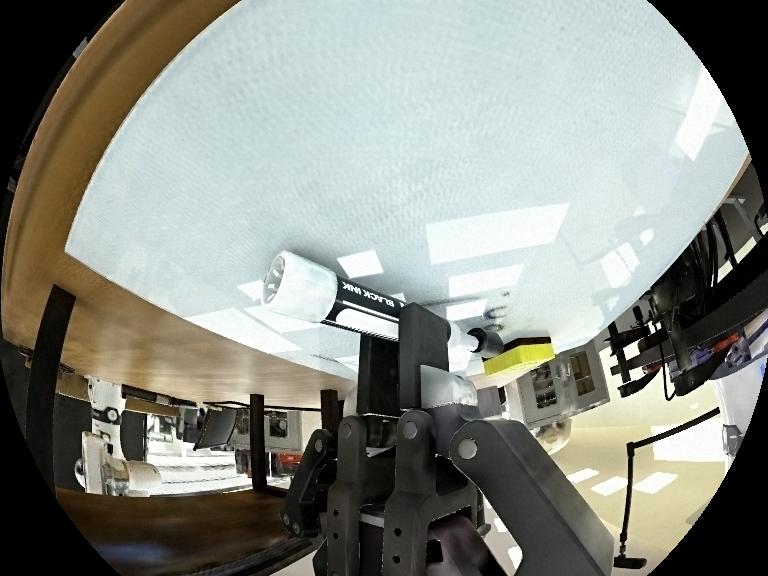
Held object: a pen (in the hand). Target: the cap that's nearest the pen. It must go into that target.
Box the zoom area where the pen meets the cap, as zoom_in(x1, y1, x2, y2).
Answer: zoom_in(420, 280, 520, 380)
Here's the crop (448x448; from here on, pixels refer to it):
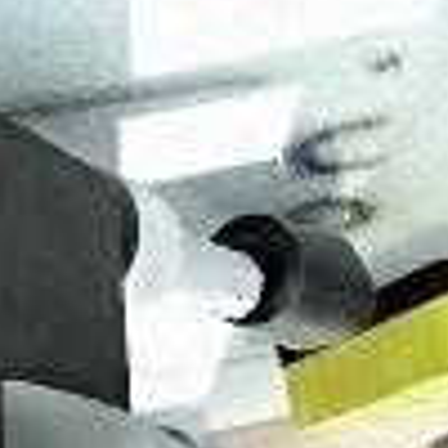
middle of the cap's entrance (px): (249, 269)
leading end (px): (232, 285)
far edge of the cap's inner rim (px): (218, 259)
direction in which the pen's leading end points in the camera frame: [0.70, 0.30, 0.65]
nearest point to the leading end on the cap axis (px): (240, 266)
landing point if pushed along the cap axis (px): (242, 288)
